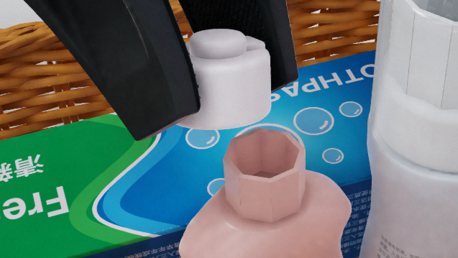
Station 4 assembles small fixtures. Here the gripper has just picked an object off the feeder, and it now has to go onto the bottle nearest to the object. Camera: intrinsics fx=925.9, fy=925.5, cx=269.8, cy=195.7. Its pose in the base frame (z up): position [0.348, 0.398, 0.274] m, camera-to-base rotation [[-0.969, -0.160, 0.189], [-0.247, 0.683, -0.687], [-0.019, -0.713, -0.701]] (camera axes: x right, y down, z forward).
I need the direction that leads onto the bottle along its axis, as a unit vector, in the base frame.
[0.00, 0.00, -1.00]
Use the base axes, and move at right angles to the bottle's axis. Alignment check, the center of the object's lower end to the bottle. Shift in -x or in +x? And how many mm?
10.3 mm -x
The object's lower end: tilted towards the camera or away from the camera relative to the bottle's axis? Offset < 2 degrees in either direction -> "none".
Towards
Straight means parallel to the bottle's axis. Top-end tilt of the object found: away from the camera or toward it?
The top end is tilted 20° away from the camera.
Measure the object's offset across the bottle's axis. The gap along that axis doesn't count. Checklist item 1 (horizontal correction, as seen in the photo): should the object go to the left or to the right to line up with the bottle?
Right
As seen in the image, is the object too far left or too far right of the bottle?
Too far left
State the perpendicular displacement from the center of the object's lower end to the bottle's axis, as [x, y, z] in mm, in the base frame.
[-10.3, -2.7, 0.0]
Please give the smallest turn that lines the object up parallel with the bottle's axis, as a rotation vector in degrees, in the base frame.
[-19, -5, 0]
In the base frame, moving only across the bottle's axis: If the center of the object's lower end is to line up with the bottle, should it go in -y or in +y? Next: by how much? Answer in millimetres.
2.7 mm -y
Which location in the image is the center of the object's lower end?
[217, 112]
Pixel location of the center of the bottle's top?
[263, 154]
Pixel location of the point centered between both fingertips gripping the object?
[222, 107]
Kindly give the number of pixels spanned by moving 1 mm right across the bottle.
4.1
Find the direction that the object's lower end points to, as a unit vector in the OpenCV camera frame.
[0.02, 0.91, 0.41]
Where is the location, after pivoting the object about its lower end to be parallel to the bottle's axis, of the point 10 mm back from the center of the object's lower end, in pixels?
[214, 78]
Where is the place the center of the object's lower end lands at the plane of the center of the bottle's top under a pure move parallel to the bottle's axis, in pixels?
[220, 154]
